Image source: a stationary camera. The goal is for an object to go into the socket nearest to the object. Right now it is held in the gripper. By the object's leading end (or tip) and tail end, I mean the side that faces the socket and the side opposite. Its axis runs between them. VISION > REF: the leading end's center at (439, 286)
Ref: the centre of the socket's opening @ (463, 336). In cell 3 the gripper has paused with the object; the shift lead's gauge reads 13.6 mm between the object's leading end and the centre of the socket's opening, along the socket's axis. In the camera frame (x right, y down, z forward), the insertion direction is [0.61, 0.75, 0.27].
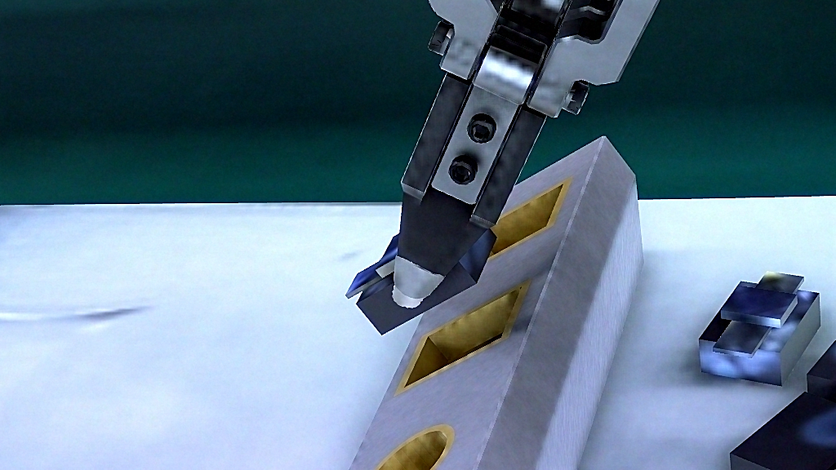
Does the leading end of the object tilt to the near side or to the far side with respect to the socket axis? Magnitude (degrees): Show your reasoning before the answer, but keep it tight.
If it were straight, the object would be seen about 73° from end-on
It's seen about 73° from end-on
Its tail end leans 73 - 73 = 0°
Answer: 0°
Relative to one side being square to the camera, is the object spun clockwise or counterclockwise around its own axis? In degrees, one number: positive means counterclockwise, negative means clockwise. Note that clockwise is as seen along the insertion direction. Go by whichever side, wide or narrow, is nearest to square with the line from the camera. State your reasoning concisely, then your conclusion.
Across its leading end, its midline runs from (393, 311) to (487, 260)
Square to the camera, that would run from (391, 324) to (487, 247)
So it's rolled about 31° clockwise
Answer: -31
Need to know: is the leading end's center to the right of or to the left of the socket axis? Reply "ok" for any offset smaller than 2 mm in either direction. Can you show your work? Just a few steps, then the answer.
Leading end at (439, 286), socket at (463, 336)
Gap along the axis ≈ 13.6 mm
Pushed straight in, it lands at (478, 333)
Its miss has a component of 13.8 px right
Scale that way ≈ 4.66 px/mm
Offset = 13.8 / 4.66 = 3.0 mm
Answer: Right
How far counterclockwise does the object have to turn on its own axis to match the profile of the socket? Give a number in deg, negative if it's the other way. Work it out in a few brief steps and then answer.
Across its leading end, its midline runs from (393, 311) to (487, 260)
Matched to the socket, that would run from (393, 311) to (486, 260)
So it's rolled about 1° counterclockwise
Answer: -1
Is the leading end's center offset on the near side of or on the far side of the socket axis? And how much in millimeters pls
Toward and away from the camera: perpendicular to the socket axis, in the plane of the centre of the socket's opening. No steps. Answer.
4.3 mm to the near side
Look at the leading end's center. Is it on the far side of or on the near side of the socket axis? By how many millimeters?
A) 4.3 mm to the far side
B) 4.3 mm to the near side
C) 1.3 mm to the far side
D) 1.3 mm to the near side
B
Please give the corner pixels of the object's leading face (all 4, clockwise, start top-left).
(405, 288), (497, 237), (476, 283), (381, 335)
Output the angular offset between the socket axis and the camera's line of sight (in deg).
71
